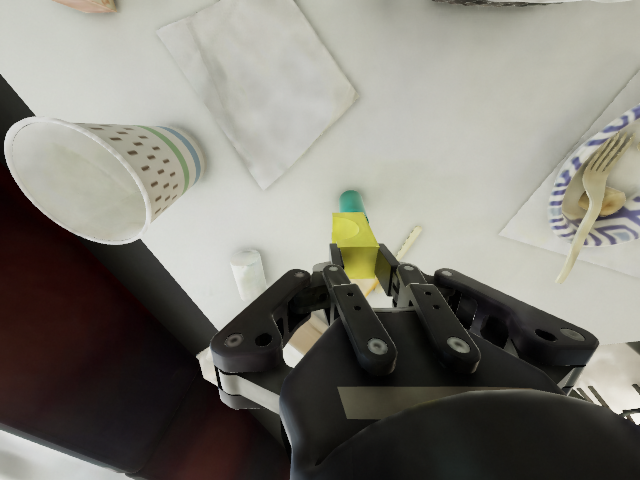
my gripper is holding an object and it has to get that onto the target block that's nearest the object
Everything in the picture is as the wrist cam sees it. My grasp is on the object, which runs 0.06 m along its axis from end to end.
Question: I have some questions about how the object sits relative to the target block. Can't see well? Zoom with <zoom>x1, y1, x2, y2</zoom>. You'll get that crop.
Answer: <zoom>320, 190, 420, 290</zoom>
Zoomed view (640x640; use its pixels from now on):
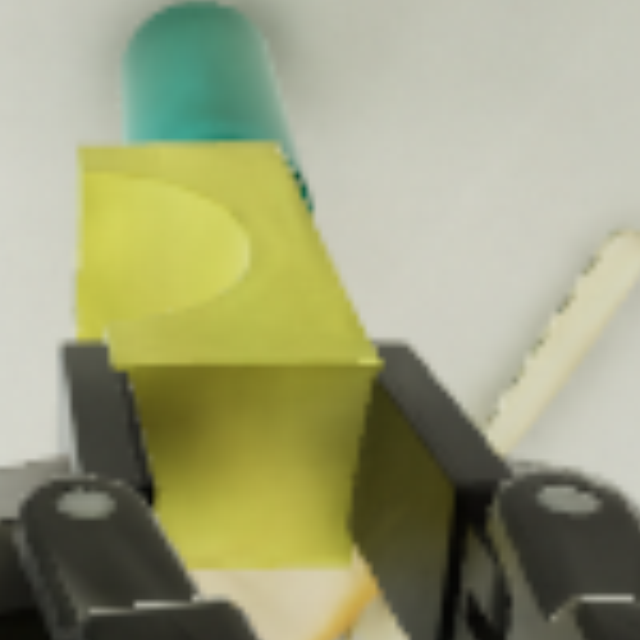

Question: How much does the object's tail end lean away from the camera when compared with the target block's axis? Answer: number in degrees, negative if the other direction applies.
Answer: -1

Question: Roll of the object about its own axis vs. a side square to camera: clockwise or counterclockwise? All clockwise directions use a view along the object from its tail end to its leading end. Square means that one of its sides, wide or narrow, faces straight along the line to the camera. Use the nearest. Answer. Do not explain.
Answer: Clockwise

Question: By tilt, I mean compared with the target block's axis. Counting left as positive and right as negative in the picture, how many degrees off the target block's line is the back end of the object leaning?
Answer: -4°

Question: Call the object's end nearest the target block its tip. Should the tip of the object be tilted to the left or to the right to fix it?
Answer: The tip should be tilted to the right.

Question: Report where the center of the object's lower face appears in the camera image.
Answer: (171, 232)

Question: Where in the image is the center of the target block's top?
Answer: (219, 223)

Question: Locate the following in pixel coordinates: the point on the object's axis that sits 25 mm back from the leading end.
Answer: (194, 315)

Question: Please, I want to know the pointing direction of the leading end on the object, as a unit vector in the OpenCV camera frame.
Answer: [-0.02, -0.51, 0.86]

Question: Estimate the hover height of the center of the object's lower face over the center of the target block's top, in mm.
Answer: 2.3

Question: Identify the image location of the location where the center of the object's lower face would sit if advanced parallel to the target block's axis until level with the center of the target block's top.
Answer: (170, 224)
